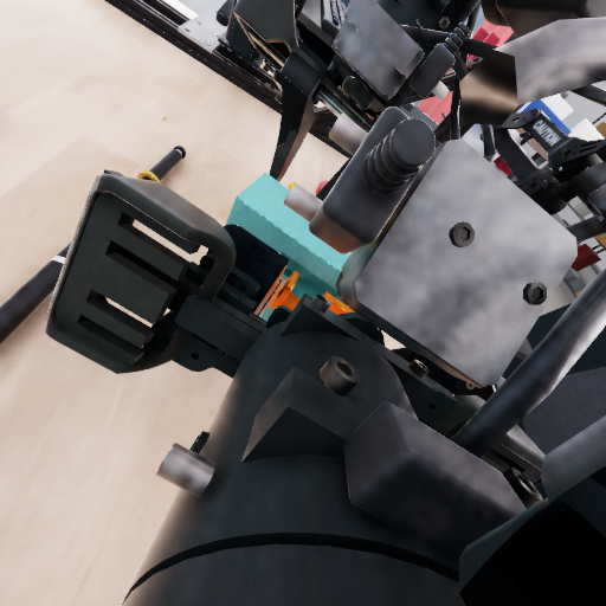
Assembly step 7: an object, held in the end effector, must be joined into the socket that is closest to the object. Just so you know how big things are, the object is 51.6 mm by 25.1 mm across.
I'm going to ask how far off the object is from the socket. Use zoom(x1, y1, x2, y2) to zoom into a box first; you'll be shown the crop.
zoom(210, 190, 430, 410)
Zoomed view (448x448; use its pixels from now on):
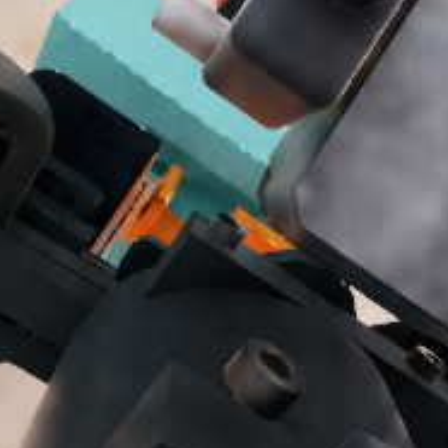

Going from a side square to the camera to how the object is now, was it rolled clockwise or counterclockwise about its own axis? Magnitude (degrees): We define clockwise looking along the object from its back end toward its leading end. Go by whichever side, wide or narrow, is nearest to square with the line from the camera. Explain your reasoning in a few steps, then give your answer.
Across its leading end, its midline runs from (157, 182) to (278, 265)
Square to the camera, that would run from (150, 195) to (288, 254)
So it's rolled about 16° clockwise
Final answer: Clockwise, 16°

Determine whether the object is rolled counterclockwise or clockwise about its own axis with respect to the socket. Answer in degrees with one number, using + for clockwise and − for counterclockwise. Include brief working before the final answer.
Across its leading end, its midline runs from (157, 182) to (278, 265)
Matched to the socket, that would run from (157, 182) to (278, 265)
So it's rolled about 0°
Final answer: 0

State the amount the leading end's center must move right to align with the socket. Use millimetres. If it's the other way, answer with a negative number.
-12.2

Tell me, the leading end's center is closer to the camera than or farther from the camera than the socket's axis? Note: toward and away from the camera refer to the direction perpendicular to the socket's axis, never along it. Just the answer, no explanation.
Farther

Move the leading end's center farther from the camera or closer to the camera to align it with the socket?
Closer
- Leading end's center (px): (219, 224)
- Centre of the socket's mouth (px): (193, 196)
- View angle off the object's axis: 46°
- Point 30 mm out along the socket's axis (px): (162, 258)
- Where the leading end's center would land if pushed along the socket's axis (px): (221, 219)
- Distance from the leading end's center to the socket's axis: 12.8 mm
